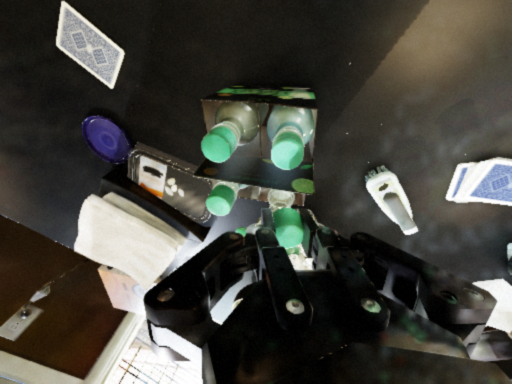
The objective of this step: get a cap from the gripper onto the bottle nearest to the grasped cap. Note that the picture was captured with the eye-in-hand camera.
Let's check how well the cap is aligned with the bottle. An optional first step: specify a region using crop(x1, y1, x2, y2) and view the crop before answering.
crop(230, 170, 330, 270)
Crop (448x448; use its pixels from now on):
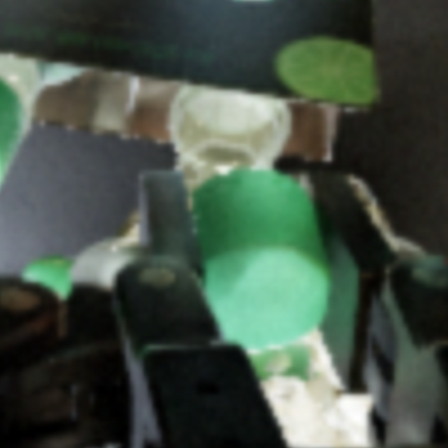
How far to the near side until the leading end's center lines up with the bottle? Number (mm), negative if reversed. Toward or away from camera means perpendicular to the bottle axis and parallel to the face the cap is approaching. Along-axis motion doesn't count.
-8.4
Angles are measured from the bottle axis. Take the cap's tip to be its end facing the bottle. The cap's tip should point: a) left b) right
b
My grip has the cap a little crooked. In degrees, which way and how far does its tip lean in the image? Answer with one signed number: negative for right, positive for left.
10°
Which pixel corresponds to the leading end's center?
(245, 222)
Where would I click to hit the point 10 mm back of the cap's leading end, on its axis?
(252, 259)
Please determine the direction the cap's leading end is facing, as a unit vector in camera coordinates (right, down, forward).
[0.00, -0.52, 0.85]
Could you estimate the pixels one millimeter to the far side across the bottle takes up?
3.8
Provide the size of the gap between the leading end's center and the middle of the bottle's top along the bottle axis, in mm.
22.4
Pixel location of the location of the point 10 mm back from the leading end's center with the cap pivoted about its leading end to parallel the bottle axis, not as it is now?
(242, 261)
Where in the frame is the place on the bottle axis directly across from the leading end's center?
(213, 253)
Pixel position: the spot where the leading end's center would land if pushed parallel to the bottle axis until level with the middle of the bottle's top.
(252, 147)
